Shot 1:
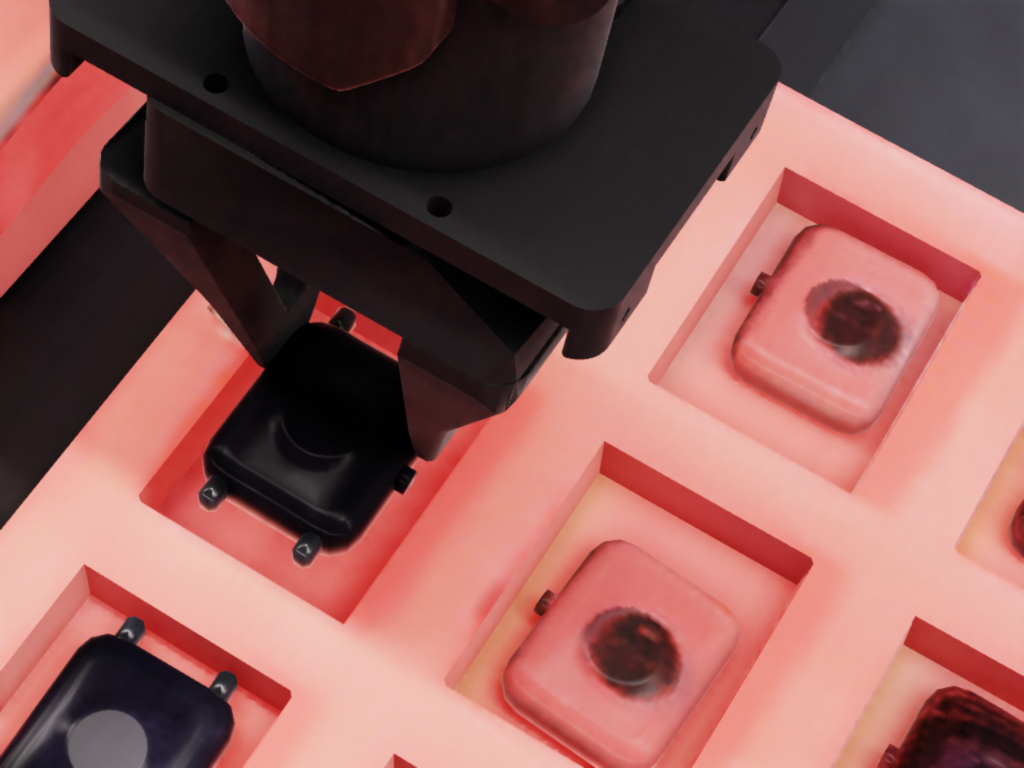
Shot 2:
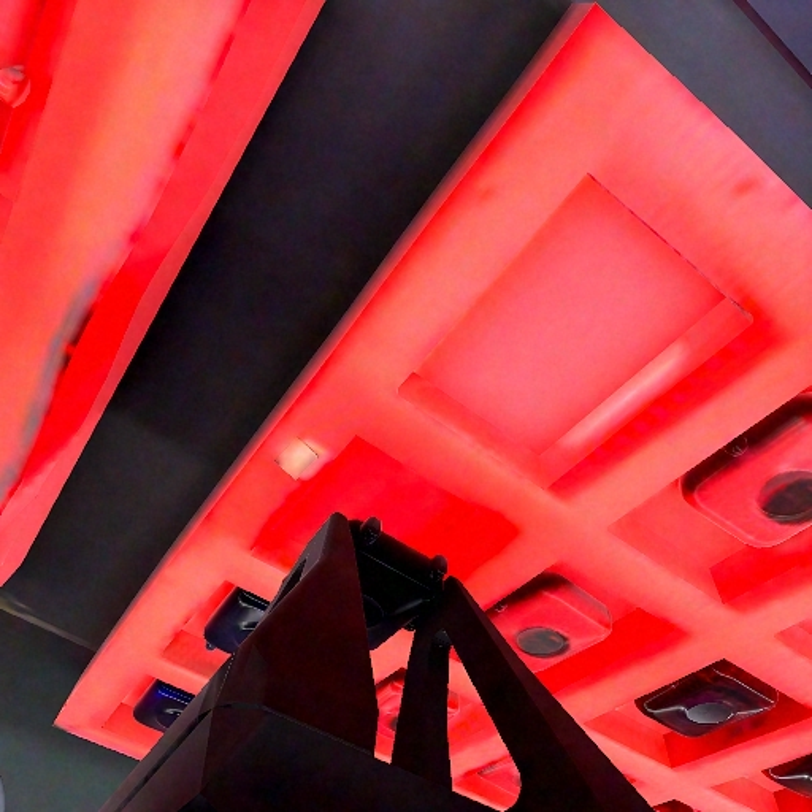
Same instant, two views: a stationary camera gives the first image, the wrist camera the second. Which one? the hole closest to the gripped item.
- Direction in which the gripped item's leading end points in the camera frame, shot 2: [0.08, -0.54, 0.84]
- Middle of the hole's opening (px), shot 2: [367, 539]
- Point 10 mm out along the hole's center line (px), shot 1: [327, 420]
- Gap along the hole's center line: 9.7 mm
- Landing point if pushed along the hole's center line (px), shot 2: [365, 551]
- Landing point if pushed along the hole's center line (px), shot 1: [324, 466]
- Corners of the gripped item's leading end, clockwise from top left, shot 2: [348, 507], [453, 568], [370, 636], [273, 587]
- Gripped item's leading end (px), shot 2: [360, 578]
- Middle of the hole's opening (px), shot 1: [327, 442]
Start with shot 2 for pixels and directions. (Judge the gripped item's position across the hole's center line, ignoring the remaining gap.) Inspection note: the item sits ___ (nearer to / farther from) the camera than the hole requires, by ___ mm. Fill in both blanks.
Farther from, 5.2 mm
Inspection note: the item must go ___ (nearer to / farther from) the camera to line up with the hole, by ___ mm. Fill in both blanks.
Nearer to, 5.2 mm
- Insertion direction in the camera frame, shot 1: [-0.08, 0.46, 0.89]
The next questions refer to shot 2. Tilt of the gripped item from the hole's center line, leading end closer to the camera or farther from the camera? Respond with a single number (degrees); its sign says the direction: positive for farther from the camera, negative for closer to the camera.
1.4
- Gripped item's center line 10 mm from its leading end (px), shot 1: [325, 421]
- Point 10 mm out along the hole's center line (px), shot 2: [362, 567]
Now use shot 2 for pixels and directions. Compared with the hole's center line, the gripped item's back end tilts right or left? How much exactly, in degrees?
0.5° right
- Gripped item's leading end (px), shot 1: [324, 445]
